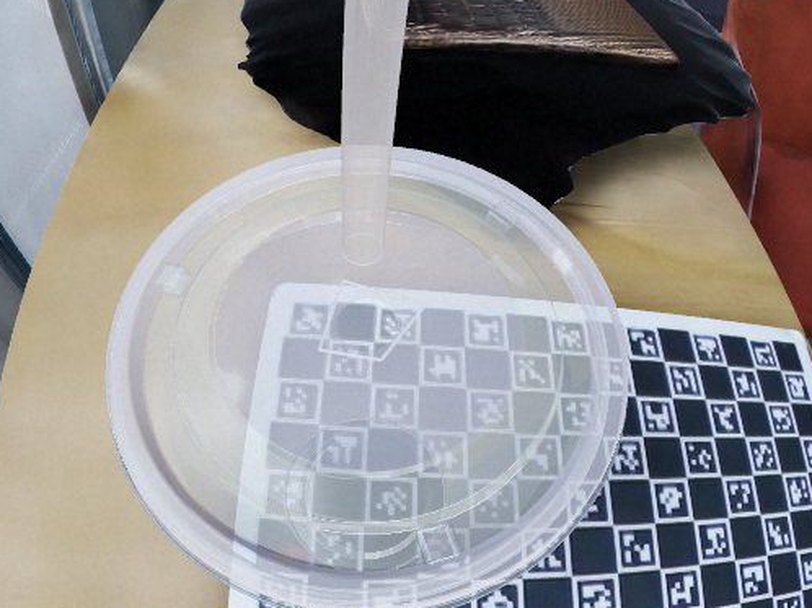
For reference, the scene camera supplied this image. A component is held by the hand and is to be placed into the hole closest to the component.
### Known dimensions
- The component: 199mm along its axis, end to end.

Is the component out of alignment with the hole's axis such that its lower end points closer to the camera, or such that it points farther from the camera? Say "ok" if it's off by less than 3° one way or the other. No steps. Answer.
ok
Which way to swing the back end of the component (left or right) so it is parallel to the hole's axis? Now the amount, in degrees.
Left, 0.7°
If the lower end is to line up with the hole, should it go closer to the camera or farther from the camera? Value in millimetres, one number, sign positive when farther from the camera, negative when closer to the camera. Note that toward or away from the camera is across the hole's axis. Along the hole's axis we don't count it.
3.5
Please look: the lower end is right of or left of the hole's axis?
Left
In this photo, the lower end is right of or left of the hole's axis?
Left
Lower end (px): (363, 249)
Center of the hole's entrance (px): (369, 315)
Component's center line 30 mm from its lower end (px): (371, 64)
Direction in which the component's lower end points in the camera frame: [-0.17, 0.45, 0.88]
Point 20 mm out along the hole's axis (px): (370, 242)
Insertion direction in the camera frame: [-0.16, 0.45, 0.88]
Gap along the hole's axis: 22.6 mm
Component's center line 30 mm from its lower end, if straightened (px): (367, 63)
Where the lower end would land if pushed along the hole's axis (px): (363, 331)
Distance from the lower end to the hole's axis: 3.6 mm
